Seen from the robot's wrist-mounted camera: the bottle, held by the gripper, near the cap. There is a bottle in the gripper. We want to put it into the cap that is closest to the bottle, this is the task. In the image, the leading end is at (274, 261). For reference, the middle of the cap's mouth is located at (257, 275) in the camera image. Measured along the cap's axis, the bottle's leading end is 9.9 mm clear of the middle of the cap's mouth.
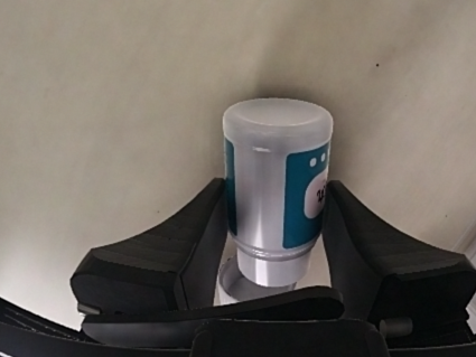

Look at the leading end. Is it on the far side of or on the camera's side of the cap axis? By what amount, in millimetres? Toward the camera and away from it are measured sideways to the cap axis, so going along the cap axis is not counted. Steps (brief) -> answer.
Leading end at (274, 261), cap at (257, 275)
Gap along the axis ≈ 9.9 mm
Pushed straight in, it lands at (273, 276)
Its miss has a component of 0.0 px away from the camera
Scale that way ≈ 1.53 px/mm
Offset = 0.0 / 1.53 = 0.0 mm
So: 0.0 mm
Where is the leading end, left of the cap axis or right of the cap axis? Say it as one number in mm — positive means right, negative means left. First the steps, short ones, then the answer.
Leading end at (274, 261), cap at (257, 275)
Gap along the axis ≈ 9.9 mm
Pushed straight in, it lands at (273, 276)
Its miss has a component of 16.0 px right
Scale that way ≈ 2.24 px/mm
Offset = 16.0 / 2.24 = 7.1 mm
So: 7.1
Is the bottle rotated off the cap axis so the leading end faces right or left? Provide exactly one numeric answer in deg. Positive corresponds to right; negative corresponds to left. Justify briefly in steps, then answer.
Leading end at (274, 261)
50 mm back along its center line: (276, 159)
If it were straight, that would be at (277, 159)
The difference has a component of 1.3 px left
At about 2.8 px/mm, that's 1.3 / 2.8 = 0.5 mm
Its tail end leans asin(0.5 / 50) = 1° that way, so its leading end points right
So: 1
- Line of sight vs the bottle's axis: 46 degrees
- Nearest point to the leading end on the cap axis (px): (257, 260)
